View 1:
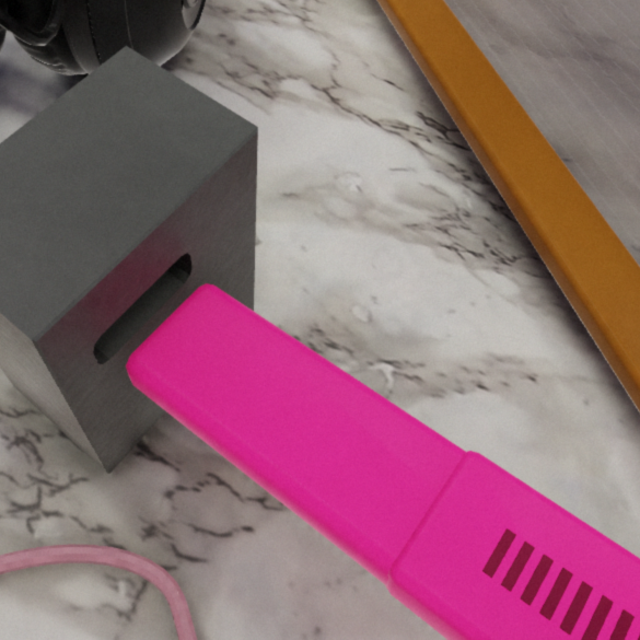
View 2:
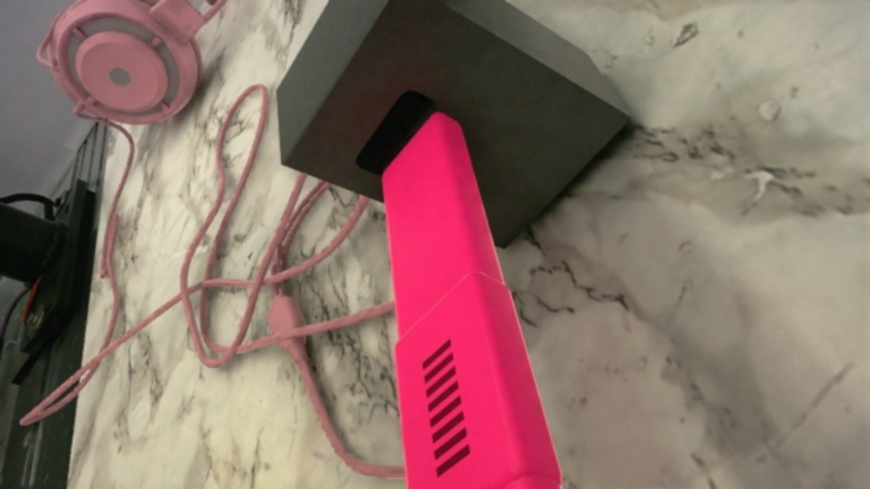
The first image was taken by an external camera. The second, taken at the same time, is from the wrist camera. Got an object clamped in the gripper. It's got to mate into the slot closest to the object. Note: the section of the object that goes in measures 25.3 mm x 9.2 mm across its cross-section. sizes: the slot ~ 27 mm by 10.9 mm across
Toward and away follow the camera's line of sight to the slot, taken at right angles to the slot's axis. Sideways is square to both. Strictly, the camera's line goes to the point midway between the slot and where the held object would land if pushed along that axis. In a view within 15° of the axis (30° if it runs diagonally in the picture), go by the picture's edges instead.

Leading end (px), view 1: [166, 327]
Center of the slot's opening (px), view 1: [145, 308]
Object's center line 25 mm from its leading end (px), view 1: [264, 398]
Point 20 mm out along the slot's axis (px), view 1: [223, 369]
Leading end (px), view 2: [419, 148]
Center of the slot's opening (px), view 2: [395, 134]
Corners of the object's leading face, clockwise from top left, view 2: [436, 106], [461, 122], [404, 186], [379, 172]
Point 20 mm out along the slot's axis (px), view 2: [408, 184]
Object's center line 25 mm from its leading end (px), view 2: [430, 207]
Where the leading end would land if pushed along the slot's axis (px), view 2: [417, 139]
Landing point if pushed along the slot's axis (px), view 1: [153, 317]
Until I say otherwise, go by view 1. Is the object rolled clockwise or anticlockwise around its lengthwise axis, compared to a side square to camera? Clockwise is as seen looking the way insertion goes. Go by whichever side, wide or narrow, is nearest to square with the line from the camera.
Clockwise
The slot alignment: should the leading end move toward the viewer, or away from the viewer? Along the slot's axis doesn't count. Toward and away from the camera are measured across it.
Toward
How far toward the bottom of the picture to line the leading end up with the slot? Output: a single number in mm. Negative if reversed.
-0.5
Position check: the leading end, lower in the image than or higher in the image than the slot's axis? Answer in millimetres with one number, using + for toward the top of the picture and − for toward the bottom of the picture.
-0.5
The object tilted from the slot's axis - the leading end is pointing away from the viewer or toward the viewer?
Away
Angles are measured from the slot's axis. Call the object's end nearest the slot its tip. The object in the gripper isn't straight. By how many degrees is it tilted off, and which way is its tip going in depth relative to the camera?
6°, tip away from the camera
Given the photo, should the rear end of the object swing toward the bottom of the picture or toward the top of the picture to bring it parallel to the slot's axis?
Down
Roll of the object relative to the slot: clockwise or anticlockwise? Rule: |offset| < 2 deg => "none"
Clockwise
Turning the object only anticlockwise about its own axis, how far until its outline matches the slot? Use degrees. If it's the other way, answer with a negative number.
4
